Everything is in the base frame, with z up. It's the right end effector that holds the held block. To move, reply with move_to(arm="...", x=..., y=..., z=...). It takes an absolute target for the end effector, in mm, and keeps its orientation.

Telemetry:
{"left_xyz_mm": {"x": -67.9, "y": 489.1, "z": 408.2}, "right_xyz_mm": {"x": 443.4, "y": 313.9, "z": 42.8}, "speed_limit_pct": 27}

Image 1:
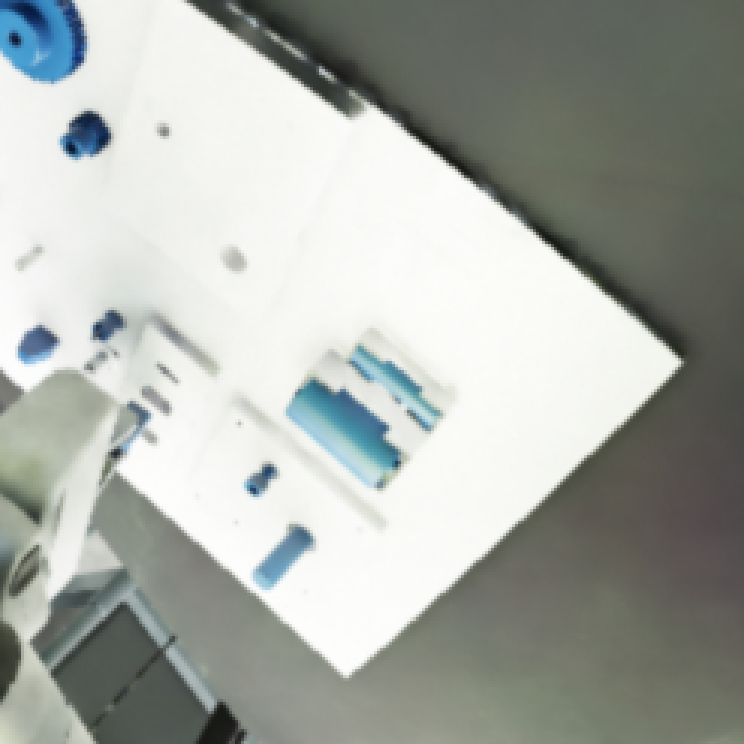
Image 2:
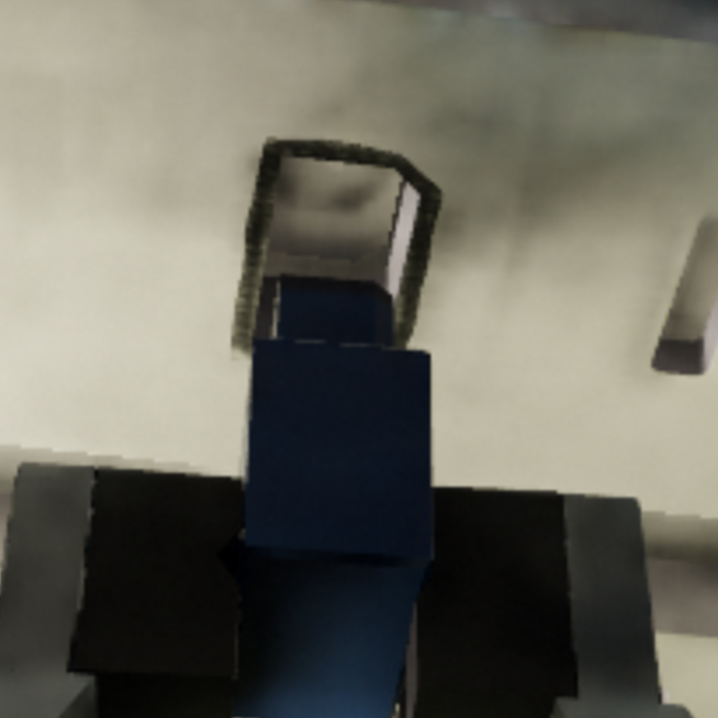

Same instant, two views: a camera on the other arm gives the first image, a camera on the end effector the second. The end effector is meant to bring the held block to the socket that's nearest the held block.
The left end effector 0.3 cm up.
move_to(arm="left", x=-67.9, y=489.1, z=411.2)
